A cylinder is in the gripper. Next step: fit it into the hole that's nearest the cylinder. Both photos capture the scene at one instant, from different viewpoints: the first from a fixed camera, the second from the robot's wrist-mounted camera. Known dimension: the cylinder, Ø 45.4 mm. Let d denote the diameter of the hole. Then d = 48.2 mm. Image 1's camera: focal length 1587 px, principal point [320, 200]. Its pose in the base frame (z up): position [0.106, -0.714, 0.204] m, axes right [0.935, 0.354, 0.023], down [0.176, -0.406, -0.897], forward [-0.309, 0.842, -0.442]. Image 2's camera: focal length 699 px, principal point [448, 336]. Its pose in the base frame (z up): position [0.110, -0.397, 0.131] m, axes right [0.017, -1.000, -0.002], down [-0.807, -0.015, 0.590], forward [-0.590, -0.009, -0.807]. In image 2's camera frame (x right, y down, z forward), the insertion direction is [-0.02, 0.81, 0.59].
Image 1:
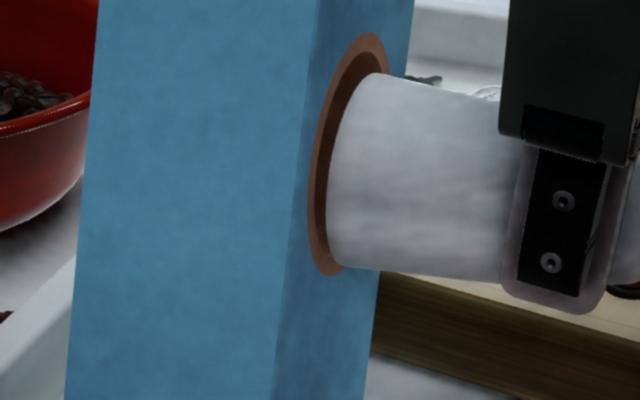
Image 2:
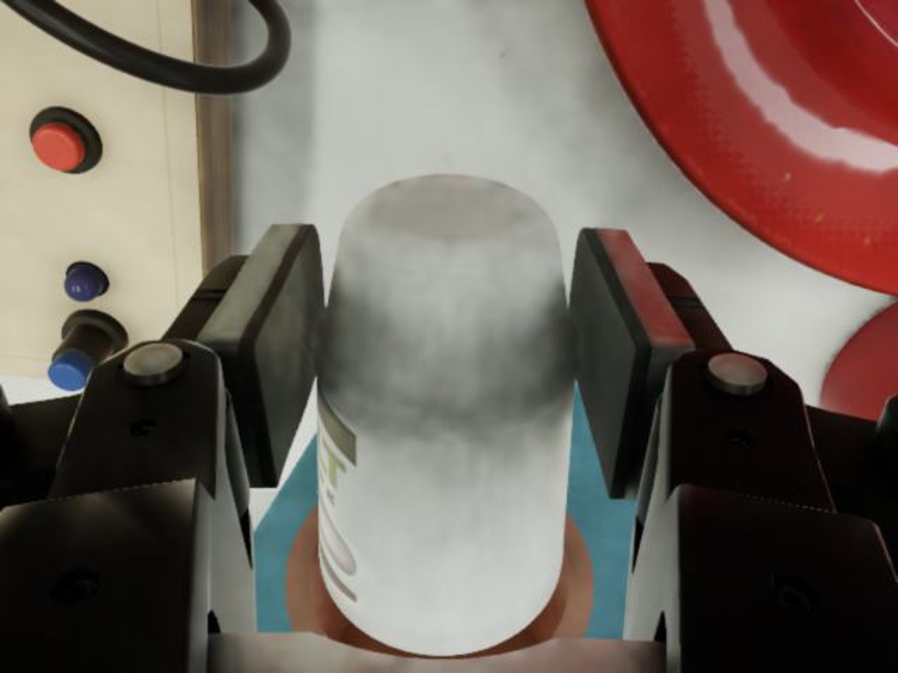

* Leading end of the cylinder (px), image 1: [359, 169]
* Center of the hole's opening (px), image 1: [351, 154]
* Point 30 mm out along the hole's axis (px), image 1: [476, 177]
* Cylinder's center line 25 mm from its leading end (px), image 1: [463, 187]
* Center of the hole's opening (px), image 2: [439, 563]
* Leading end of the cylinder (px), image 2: [441, 541]
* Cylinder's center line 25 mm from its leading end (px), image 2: [443, 448]
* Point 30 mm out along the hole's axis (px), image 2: [441, 449]
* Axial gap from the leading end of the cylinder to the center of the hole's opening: 2.2 mm
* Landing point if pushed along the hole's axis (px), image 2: [441, 548]
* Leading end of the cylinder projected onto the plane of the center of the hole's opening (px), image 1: [350, 167]
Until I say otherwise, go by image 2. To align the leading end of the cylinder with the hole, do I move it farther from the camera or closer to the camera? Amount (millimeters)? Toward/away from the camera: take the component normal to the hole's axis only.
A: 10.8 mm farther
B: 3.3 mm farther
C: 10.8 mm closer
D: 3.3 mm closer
D
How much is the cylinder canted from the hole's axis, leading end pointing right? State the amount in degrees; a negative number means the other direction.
0
